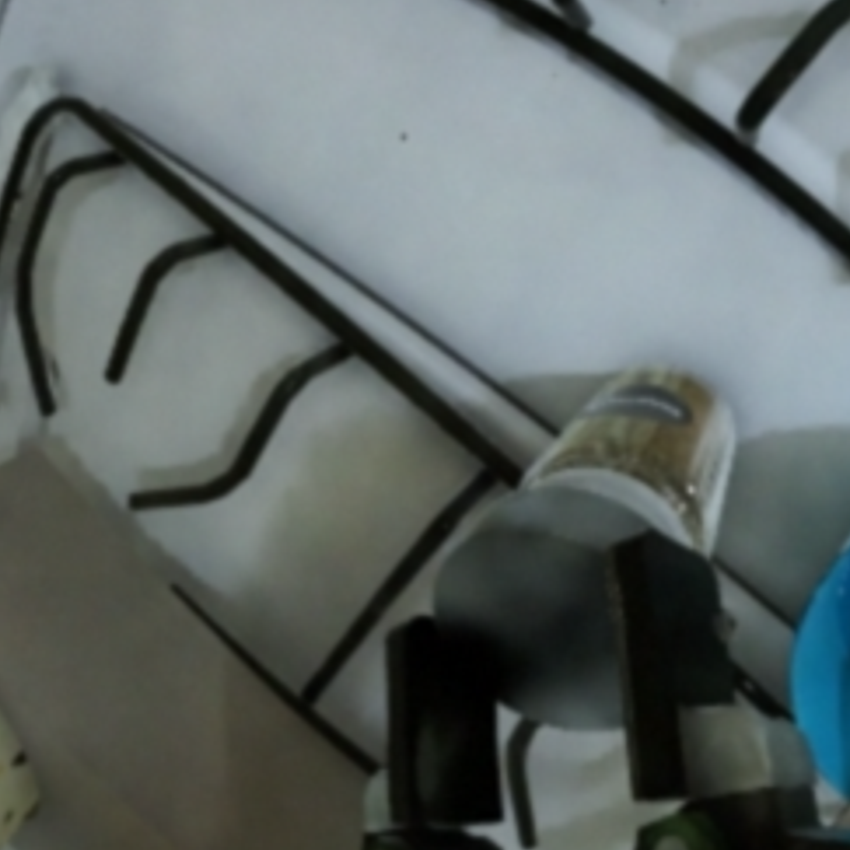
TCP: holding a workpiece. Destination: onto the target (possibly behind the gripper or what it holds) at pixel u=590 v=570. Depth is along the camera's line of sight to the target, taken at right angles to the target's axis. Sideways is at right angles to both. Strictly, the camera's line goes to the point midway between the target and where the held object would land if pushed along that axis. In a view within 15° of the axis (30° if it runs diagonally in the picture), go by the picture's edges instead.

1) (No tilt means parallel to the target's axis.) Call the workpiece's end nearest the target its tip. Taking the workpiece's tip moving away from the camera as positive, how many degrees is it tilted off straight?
-9°
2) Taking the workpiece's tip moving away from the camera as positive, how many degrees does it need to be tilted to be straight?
9°
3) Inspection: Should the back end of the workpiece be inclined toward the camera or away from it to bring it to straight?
The back end should be inclined 9° toward the camera.
